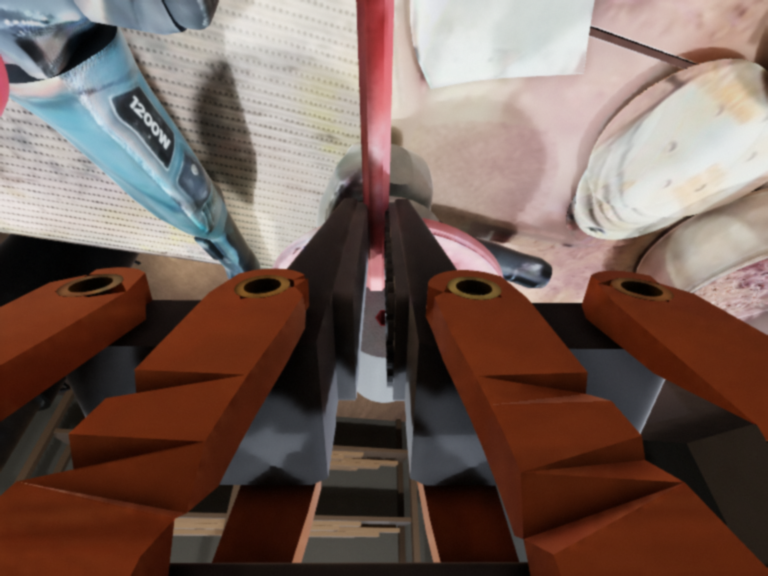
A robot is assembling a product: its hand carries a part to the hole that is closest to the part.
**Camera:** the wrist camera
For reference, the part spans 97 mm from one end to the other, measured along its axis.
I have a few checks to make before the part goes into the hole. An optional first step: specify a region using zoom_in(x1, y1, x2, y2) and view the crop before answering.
zoom_in(290, 190, 480, 380)
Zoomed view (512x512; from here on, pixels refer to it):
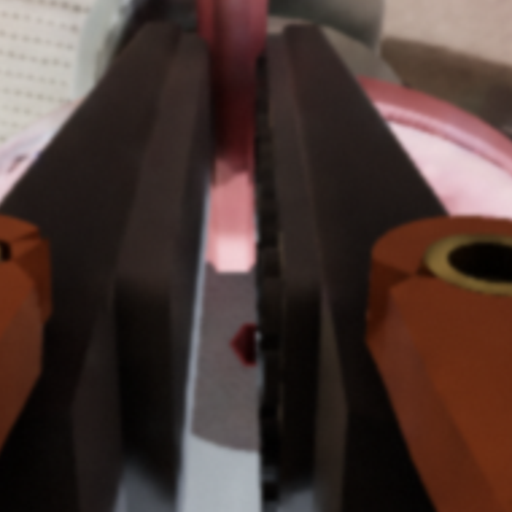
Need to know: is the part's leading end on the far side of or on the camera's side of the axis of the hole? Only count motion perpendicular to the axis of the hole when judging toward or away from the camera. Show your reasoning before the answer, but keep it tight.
Leading end at (233, 254), hole at (259, 344)
Gap along the axis ≈ 33.4 mm
Pushed straight in, it lands at (232, 381)
Its miss has a component of 37.9 px towards the camera
Scale that way ≈ 5.16 px/mm
Offset = 37.9 / 5.16 = 7.3 mm
=> Camera's side
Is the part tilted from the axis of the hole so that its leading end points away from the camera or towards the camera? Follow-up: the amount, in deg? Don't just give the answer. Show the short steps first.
Leading end at (233, 254)
30 mm back along its center line: (232, 67)
If it were straight, that would be at (233, 84)
The difference has a component of 18.3 px away from the camera
At about 5.99 px/mm, that's 18.3 / 5.99 = 3.1 mm
Its rear end leans asin(3.1 / 30) = 6° that way, so its leading end points towards the camera
=> Towards, 6°
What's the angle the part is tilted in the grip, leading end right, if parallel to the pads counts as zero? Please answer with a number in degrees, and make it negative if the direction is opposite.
0
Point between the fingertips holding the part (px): (232, 123)
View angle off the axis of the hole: 33°
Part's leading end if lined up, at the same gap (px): (264, 213)
